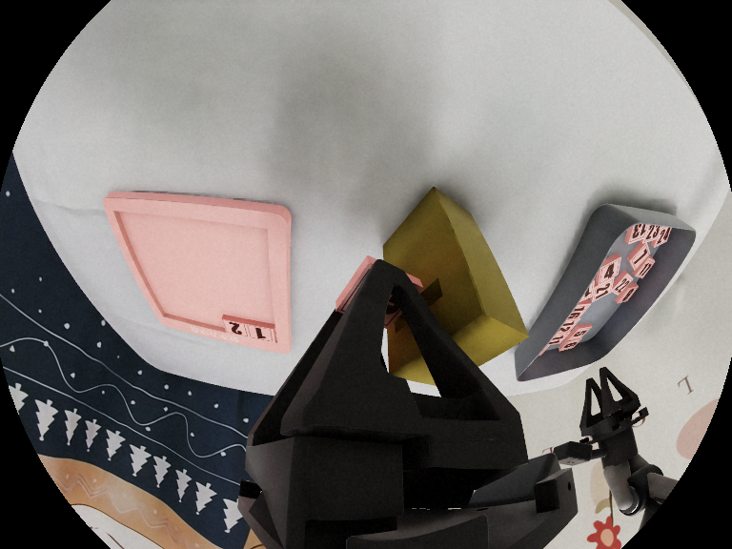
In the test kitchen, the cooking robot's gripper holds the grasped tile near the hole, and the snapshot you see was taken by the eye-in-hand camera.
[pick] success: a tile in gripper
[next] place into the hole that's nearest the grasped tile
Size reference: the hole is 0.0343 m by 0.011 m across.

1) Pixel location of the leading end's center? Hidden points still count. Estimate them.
(403, 305)
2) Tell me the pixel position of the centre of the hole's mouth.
(416, 307)
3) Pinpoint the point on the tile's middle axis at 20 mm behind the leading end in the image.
(369, 291)
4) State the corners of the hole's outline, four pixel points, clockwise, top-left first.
(394, 315), (438, 277), (442, 295), (395, 333)
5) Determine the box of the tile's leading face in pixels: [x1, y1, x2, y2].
[385, 279, 424, 329]
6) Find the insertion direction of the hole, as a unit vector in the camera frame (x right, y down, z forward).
[0.85, 0.38, 0.36]
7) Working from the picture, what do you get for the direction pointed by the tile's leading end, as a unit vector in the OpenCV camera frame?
[0.85, 0.36, 0.38]
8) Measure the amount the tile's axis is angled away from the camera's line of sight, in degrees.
57.1 degrees
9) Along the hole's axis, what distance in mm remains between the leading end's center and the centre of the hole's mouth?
3.1 mm
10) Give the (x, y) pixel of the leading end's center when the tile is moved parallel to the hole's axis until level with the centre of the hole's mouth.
(408, 307)
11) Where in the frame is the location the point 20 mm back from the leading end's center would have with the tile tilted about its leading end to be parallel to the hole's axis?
(369, 291)
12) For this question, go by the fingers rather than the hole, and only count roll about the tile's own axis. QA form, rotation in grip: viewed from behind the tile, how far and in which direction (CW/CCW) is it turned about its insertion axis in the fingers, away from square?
10.9° CCW
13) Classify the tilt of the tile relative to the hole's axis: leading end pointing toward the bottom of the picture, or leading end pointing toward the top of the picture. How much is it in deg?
up, 0.9 degrees
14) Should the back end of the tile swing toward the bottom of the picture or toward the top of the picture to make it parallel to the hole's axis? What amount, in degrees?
up, 0.9 degrees
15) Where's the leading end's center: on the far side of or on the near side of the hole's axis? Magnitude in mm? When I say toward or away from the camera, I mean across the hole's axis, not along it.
far side, 5.8 mm
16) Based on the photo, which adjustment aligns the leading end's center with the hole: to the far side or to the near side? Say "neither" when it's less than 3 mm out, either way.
near side
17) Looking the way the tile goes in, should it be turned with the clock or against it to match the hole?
With it
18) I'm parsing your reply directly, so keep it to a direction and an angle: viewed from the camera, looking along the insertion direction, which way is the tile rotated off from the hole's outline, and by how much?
counterclockwise 10.9°
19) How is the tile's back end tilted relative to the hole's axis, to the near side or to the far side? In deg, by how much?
near side, 1.2 degrees
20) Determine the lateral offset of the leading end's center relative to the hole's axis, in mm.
6.0 mm
